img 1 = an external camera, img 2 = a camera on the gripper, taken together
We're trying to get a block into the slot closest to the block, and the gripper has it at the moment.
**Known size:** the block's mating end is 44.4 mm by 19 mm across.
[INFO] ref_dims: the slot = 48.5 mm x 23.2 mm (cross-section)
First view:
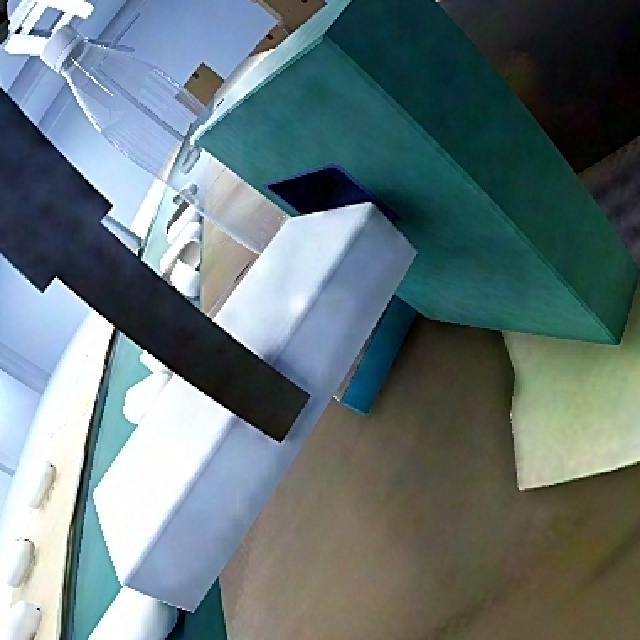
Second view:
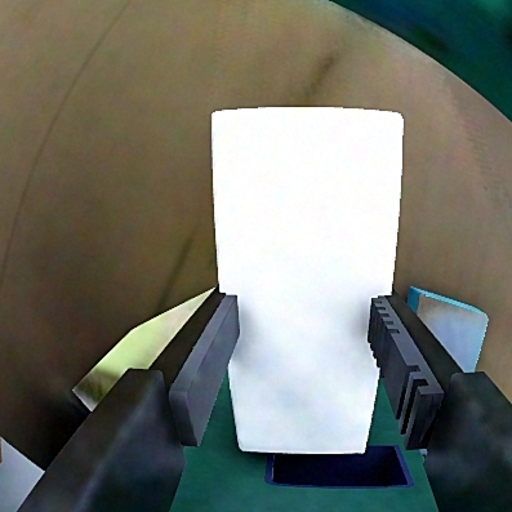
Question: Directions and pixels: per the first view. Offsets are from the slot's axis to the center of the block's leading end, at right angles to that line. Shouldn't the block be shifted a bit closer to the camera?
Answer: No
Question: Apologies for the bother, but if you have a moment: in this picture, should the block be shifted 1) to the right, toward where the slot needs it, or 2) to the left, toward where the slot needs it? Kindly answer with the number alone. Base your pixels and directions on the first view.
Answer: 2
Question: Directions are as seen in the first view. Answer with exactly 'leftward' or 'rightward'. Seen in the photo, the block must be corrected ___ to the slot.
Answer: leftward
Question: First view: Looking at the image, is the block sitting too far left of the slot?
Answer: No
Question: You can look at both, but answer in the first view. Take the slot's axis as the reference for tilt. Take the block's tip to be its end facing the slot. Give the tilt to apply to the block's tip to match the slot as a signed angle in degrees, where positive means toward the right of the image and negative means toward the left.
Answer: -5°
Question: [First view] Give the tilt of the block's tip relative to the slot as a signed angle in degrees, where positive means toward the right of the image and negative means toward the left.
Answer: +5°
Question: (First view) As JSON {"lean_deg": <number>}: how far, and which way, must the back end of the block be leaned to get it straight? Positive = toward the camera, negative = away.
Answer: {"lean_deg": -7}
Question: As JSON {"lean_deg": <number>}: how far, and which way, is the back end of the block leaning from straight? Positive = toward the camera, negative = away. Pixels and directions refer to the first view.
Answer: {"lean_deg": 7}
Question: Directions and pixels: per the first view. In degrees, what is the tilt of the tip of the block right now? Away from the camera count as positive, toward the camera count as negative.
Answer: +7°
